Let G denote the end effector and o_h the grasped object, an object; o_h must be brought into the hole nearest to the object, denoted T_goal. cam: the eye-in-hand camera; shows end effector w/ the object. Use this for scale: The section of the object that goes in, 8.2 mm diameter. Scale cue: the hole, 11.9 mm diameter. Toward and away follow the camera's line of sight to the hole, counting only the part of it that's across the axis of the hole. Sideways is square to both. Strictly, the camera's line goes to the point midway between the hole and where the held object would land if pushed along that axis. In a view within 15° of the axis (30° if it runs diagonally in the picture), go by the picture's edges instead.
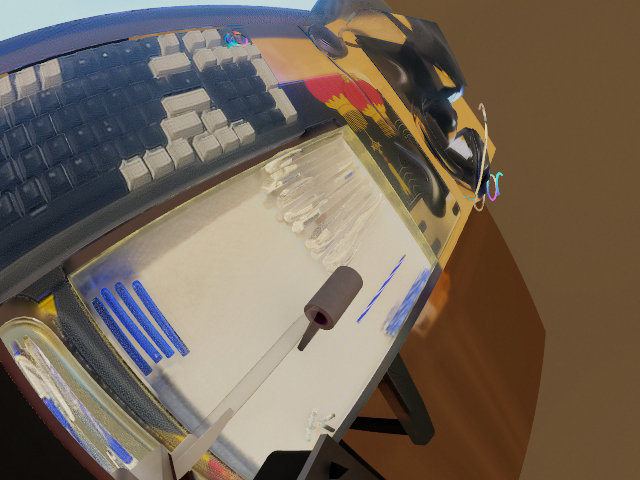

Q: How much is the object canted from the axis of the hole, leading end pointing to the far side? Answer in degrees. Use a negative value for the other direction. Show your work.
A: If it were straight, the object would be seen about 57° from end-on
It's seen about 53° from end-on
Its tail end leans 57 - 53 = 4° to the near side, so its leading end points to the far side
So: 4

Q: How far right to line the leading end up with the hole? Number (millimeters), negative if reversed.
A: 4.7

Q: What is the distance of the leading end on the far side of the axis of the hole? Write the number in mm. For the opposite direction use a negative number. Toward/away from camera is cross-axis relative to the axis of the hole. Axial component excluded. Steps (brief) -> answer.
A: Leading end at (316, 308), hole at (318, 317)
Gap along the axis ≈ 1.9 mm
Pushed straight in, it lands at (317, 306)
Its miss has a component of 8.6 px to the near side
Scale that way ≈ 0.88 px/mm
Offset = 8.6 / 0.88 = 9.8 mm
So: -9.8
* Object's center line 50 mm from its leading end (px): (264, 367)
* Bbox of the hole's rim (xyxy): [310, 310, 326, 324]
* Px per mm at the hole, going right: 1.6
